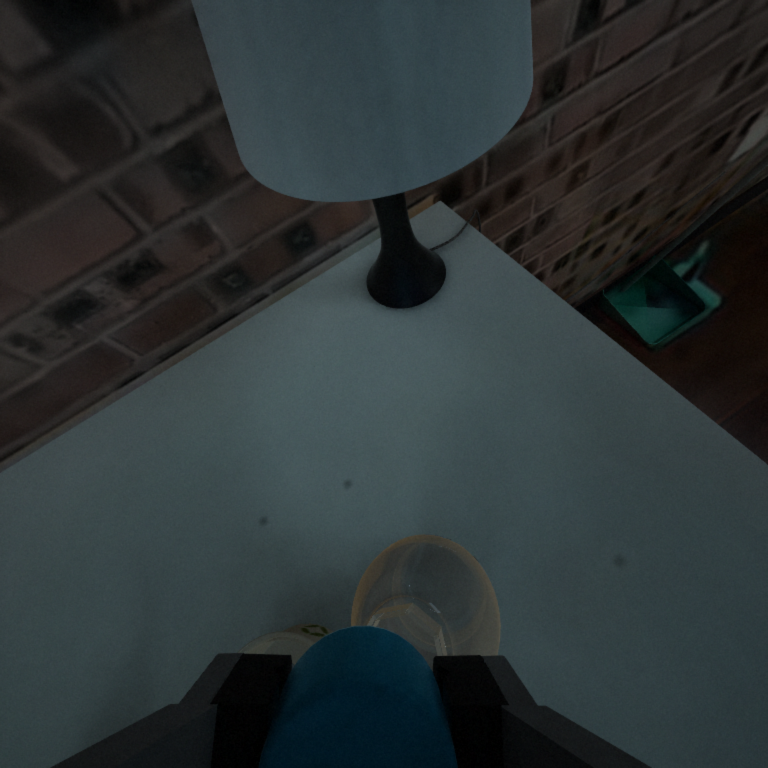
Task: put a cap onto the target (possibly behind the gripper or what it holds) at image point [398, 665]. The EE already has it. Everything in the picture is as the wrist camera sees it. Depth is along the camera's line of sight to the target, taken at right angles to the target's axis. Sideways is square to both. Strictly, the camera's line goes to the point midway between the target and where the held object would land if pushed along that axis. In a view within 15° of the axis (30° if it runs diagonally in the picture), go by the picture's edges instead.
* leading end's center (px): [360, 708]
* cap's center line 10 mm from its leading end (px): [359, 759]
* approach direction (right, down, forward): [0.20, 0.42, 0.89]
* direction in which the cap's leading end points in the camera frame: [-0.04, 0.12, 0.99]
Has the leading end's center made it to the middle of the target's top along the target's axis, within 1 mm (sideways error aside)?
no
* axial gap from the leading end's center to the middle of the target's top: 0.026 m
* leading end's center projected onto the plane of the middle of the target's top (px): [387, 665]
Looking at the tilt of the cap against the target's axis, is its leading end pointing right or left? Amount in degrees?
21.7° left
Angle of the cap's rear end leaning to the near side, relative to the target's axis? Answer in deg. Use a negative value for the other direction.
-7.8
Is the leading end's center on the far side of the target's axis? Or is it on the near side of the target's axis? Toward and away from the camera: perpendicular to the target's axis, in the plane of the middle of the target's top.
far side
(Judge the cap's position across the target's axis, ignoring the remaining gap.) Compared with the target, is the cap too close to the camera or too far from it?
Too far
